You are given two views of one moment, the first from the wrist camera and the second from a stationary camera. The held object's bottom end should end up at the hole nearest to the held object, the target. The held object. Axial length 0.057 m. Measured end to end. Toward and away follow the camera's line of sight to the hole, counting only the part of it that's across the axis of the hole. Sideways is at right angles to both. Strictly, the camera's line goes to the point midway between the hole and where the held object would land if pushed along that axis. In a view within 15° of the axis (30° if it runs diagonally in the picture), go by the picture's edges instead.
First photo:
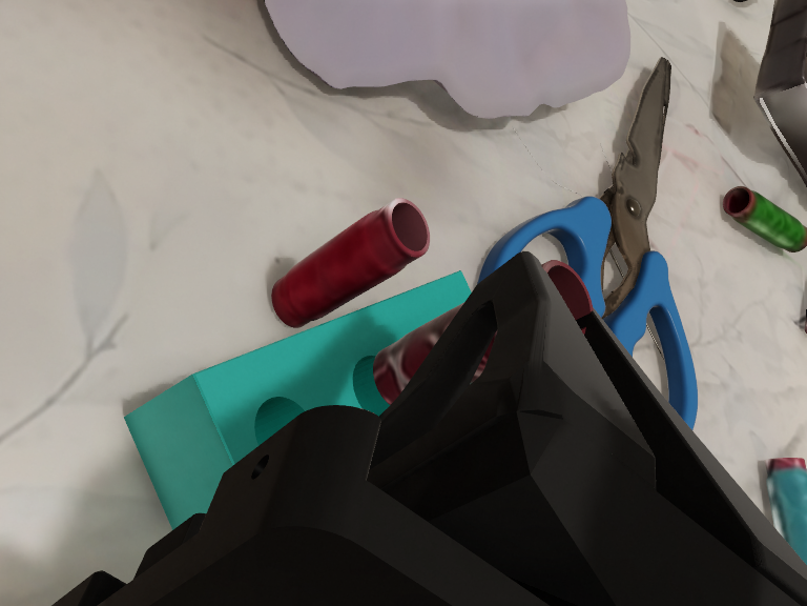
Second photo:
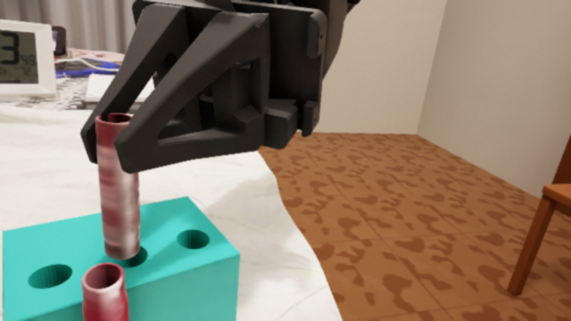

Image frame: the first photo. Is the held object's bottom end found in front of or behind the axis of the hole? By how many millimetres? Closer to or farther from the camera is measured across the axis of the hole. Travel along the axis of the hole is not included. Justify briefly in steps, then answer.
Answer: The first photo: leading end at (395, 379), hole at (379, 389)
The second photo: leading end at (122, 249), hole at (129, 255)
Let g be the gap along the axis, d the offset away from the first photo's camera, and s the offset downward in the first photo
s ≈ -0.6 mm
In the first photo it looks 4.4 mm out along the axis: 0.62 g + 0.78 d = 4.4
In the second photo it looks 2.7 mm out along the axis: 0.83 g - 0.1 d + 0.56 s = 2.7
Solving: g = 4.0 mm, d = 2.5 mm
Answer: 2.5 mm behind
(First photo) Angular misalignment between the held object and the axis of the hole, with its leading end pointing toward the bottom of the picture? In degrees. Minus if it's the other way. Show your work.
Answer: Leading end at (395, 379)
50 mm back along its center line: (543, 309)
If it were straight, that would be at (546, 314)
The difference has a component of 5.9 px toward the top of the picture
At about 5.17 px/mm, that's 5.9 / 5.17 = 1.1 mm
Its tail end leans asin(1.1 / 50) = 1° that way, so its leading end points toward the bottom of the picture
Answer: 1
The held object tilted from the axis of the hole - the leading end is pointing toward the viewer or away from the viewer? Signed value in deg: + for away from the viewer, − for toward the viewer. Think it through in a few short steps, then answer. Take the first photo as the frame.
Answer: If it were straight, the held object would be seen about 40° from end-on
It's seen about 39° from end-on
Its tail end leans 40 - 39 = 1° toward the viewer, so its leading end points away from the viewer
Answer: 1
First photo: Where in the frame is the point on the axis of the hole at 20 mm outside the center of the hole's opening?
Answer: (431, 367)
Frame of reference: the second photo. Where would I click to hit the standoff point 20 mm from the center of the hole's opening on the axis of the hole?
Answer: (126, 214)
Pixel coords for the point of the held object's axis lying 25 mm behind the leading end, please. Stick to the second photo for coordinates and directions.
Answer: (119, 196)
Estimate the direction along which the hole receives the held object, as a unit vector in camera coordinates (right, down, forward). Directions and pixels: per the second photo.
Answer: [-0.10, 0.93, 0.35]
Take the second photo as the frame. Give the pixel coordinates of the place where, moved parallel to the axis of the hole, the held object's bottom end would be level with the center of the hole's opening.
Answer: (123, 257)
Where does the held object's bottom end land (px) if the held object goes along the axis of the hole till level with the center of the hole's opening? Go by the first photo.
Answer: (386, 384)
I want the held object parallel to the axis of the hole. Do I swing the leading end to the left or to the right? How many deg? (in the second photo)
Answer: 1° right
